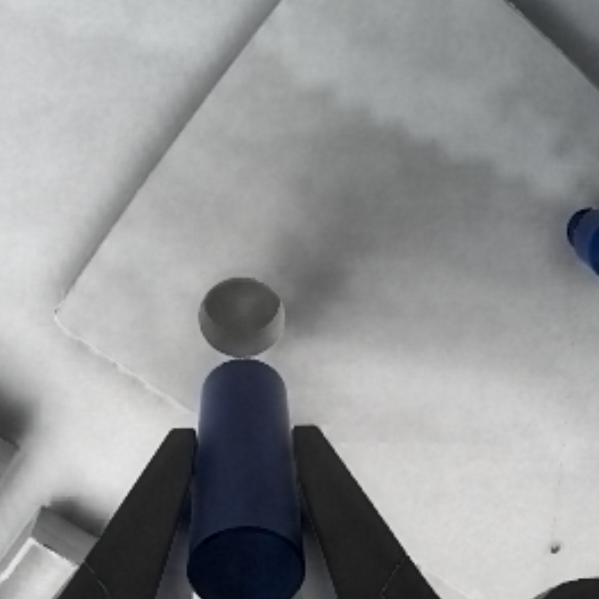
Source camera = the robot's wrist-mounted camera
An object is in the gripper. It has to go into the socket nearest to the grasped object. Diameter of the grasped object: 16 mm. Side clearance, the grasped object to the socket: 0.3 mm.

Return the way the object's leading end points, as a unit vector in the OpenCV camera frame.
[0.03, -0.53, 0.85]
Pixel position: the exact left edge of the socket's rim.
(199, 318)
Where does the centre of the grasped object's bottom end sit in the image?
(243, 395)
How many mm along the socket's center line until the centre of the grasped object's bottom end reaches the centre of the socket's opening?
15 mm
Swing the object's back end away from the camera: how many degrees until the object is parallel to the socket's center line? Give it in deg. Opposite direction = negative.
-4
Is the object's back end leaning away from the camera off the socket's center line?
Yes
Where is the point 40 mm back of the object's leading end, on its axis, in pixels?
(245, 532)
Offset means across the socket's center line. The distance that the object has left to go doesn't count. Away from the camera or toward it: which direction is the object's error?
Away from the camera.
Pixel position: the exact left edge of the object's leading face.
(200, 395)
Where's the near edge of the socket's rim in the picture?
(241, 277)
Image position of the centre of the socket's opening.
(241, 318)
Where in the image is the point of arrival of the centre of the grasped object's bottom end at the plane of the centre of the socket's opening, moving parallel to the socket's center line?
(243, 363)
